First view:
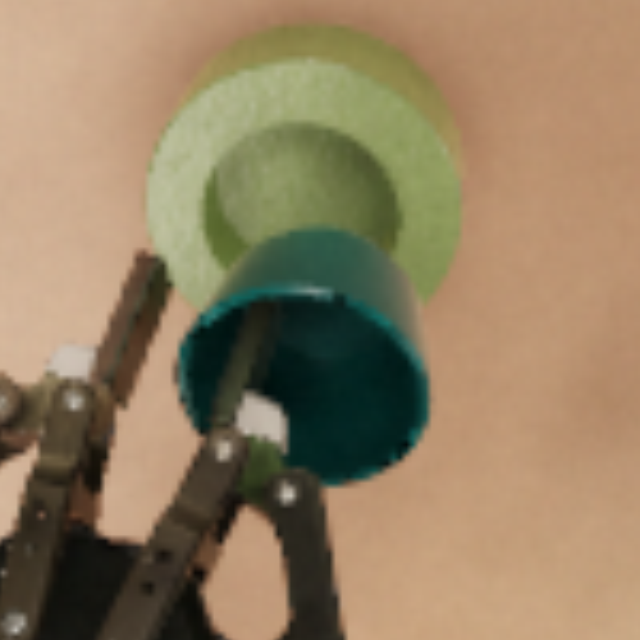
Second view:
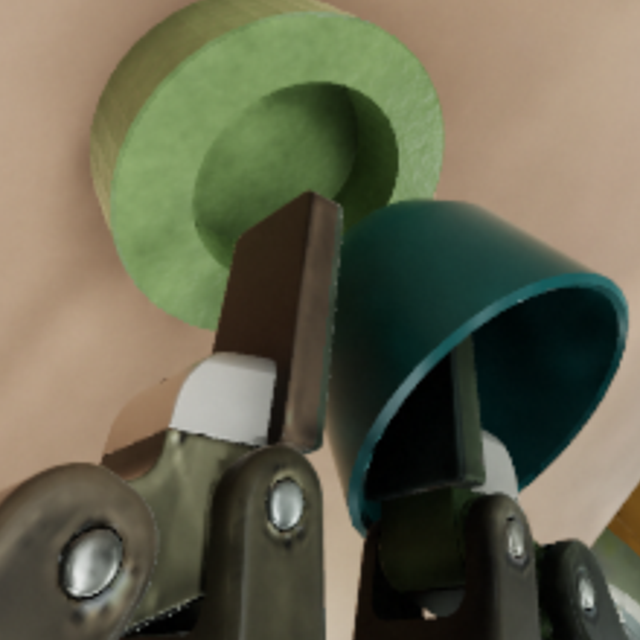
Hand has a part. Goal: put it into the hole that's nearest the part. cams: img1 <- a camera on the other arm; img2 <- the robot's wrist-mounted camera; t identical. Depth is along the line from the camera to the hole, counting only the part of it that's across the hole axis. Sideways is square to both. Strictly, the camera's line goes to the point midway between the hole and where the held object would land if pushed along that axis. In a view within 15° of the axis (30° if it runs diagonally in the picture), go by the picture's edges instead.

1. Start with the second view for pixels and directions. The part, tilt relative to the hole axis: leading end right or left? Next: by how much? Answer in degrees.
5 degrees right

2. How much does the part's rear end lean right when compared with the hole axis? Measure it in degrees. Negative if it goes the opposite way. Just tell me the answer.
-5

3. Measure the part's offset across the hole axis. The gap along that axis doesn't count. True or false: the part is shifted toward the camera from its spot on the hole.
False
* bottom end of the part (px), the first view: (325, 294)
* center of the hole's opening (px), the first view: (299, 219)
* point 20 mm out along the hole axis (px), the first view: (290, 251)
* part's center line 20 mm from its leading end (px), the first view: (314, 336)
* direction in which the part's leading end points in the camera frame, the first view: [0.20, -0.67, 0.71]
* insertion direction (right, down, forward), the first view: [0.17, -0.62, 0.77]
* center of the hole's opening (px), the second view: (306, 187)
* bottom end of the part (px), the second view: (394, 276)
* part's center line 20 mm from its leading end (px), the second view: (437, 330)
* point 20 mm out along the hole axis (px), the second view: (340, 221)
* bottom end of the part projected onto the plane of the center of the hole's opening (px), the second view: (331, 212)
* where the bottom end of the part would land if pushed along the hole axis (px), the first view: (337, 237)

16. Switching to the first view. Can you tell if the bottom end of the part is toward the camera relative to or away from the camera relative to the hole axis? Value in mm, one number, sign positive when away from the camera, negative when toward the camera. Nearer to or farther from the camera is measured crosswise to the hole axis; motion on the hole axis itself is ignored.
2.8
